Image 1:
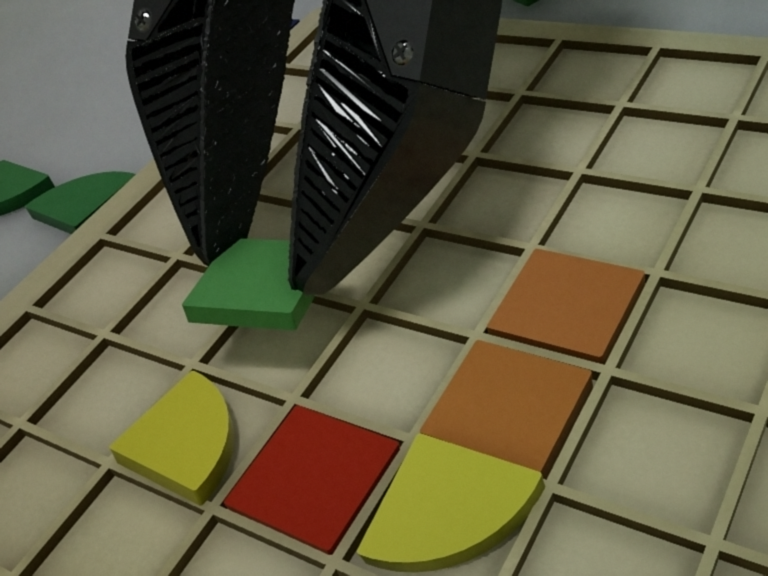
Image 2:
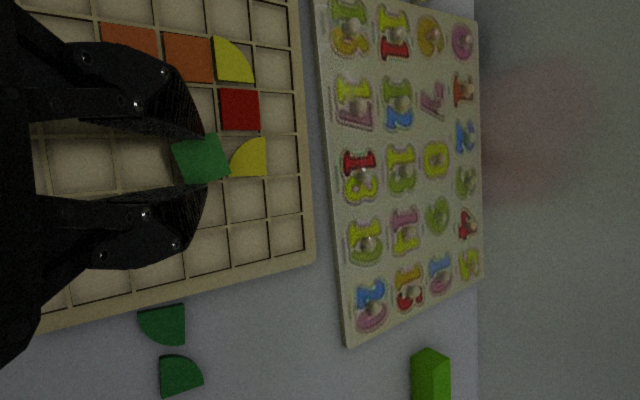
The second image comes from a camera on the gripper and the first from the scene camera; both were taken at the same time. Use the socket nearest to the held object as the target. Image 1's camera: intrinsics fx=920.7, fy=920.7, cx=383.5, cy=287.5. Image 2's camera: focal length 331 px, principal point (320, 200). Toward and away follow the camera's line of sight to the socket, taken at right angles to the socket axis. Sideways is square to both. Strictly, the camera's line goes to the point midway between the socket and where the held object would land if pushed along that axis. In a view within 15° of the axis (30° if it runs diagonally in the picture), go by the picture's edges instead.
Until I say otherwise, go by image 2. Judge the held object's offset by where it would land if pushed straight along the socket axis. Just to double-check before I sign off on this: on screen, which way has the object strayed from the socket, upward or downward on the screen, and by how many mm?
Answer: Downward, 0.9 mm
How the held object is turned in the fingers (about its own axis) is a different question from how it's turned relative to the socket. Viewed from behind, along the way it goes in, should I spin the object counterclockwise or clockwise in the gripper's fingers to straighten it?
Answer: clockwise
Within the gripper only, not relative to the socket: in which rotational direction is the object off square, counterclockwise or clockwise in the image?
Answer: Counterclockwise
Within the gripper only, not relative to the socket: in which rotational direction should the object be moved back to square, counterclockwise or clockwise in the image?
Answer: Clockwise
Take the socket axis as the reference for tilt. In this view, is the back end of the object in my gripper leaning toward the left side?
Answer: Yes
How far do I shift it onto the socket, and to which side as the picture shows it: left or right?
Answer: 2.0 mm to the right
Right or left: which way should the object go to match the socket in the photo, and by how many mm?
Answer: Right, 2.0 mm
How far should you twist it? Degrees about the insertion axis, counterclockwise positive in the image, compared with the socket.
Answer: -16
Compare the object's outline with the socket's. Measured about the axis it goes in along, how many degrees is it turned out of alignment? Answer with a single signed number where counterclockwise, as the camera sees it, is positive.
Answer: +16 degrees
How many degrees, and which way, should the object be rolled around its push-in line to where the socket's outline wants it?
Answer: 16° clockwise.
